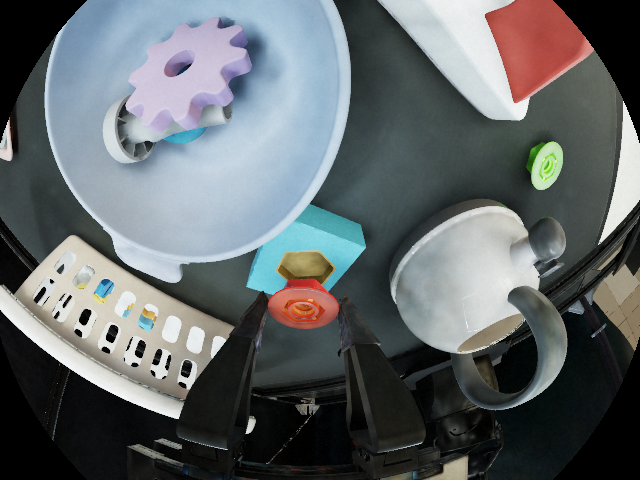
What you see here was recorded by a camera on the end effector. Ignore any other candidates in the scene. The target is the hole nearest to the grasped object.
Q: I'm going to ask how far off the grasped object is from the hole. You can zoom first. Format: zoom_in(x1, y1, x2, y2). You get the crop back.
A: zoom_in(260, 220, 380, 340)
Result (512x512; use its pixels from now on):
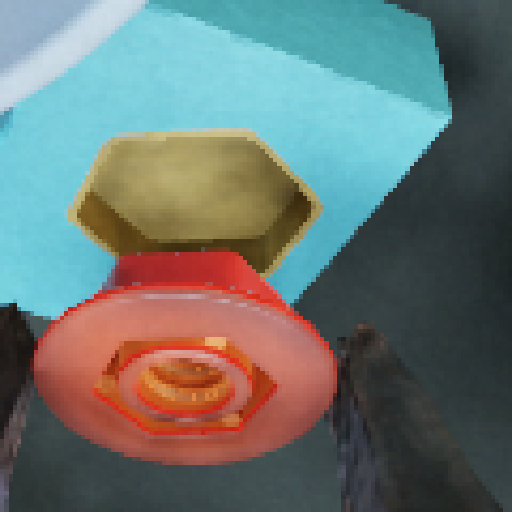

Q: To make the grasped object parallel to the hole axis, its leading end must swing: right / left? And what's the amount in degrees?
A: 1° left

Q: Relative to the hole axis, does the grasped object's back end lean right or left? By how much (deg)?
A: 1° left
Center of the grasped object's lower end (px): (187, 313)
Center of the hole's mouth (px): (194, 213)
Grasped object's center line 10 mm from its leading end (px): (184, 375)
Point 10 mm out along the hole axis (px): (192, 268)
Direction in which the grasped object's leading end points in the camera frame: [-0.01, -0.60, 0.80]
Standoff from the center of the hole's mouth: 17.4 mm
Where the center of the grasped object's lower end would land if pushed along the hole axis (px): (191, 213)
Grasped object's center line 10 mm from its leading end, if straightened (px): (185, 379)
